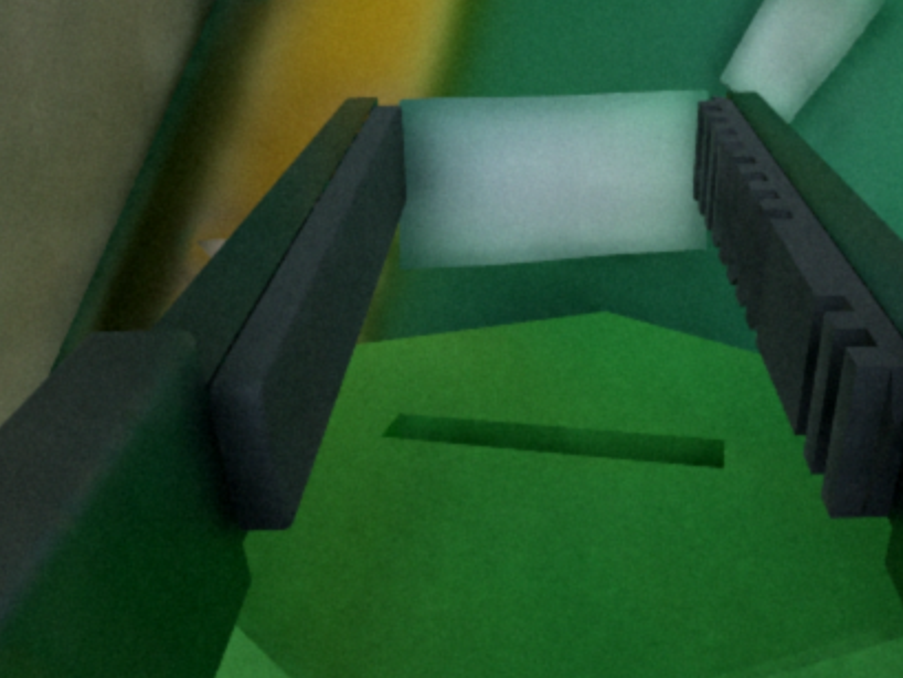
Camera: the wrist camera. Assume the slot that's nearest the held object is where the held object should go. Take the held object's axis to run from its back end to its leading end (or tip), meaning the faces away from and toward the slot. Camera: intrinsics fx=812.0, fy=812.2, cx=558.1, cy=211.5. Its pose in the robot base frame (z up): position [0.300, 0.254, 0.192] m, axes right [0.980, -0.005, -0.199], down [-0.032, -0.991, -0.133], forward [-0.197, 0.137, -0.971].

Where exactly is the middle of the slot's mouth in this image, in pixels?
[550, 438]
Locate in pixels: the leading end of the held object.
[553, 260]
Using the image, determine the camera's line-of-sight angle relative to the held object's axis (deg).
75°
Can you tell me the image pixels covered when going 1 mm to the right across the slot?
8.3
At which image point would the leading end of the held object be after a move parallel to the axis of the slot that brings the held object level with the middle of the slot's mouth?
[556, 406]
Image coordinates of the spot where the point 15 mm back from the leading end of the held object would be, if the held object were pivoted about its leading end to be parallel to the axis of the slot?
[551, 141]
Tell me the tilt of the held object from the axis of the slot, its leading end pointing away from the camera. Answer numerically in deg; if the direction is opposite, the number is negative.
-1
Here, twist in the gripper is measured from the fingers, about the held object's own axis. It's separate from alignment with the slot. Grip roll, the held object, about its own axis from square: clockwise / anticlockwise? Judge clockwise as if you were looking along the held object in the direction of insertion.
anticlockwise
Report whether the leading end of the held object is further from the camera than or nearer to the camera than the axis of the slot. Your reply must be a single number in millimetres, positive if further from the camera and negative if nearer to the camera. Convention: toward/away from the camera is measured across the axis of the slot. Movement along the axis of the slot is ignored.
8.4
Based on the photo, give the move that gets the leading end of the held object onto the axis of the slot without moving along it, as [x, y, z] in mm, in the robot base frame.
[0.8, -3.0, 7.9]
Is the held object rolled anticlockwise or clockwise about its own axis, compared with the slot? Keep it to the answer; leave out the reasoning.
anticlockwise
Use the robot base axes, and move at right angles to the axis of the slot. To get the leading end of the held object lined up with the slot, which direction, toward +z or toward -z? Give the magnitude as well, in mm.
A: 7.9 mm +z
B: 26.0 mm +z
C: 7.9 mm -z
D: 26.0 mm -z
A
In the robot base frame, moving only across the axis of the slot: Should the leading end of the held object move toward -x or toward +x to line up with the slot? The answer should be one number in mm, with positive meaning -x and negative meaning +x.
-0.8
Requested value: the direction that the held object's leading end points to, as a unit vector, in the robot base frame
[-0.04, -0.94, -0.33]
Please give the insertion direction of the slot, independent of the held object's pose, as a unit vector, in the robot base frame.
[-0.06, -0.93, -0.35]
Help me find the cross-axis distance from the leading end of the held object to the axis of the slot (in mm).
8.5 mm
